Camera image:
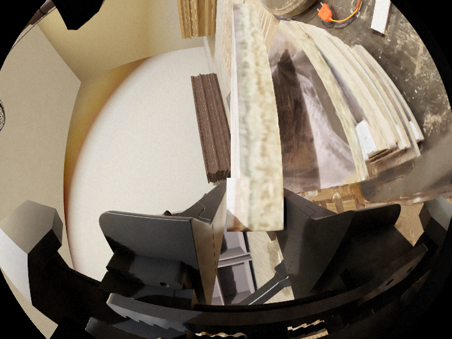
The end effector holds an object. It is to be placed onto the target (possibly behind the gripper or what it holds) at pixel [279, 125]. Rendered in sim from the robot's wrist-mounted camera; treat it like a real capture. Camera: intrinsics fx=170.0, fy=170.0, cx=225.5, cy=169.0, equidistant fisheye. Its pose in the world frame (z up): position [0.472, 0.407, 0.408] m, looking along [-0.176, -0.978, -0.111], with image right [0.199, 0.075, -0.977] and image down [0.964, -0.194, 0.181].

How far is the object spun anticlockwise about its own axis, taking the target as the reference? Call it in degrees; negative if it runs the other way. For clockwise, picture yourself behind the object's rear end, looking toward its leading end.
-1

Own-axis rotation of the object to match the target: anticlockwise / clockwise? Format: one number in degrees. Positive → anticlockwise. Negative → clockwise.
1

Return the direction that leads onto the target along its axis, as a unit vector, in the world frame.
[0.00, 0.00, -1.00]

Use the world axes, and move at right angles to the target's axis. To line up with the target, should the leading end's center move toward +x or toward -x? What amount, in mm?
9 mm -x

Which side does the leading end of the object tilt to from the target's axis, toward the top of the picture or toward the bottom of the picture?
down

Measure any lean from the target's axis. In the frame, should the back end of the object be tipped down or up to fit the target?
down

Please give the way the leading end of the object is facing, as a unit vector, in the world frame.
[0.20, 0.09, -0.98]

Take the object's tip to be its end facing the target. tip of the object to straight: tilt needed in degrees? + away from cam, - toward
+9°

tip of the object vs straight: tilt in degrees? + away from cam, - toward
-9°

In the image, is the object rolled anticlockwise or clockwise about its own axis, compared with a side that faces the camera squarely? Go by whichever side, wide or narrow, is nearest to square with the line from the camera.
anticlockwise

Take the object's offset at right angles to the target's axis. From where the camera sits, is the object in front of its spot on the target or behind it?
in front

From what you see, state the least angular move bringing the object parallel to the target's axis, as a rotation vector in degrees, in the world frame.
[-5, 11, 0]

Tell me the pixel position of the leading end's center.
[250, 129]

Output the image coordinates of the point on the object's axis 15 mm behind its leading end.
[237, 129]

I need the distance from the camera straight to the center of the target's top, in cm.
23.9 cm

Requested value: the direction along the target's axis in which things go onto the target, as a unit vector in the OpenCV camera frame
[0.98, -0.18, 0.11]

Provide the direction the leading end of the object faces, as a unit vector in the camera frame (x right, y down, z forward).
[1.00, 0.00, -0.01]

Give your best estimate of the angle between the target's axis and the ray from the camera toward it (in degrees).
64

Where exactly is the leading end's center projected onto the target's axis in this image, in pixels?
[245, 129]
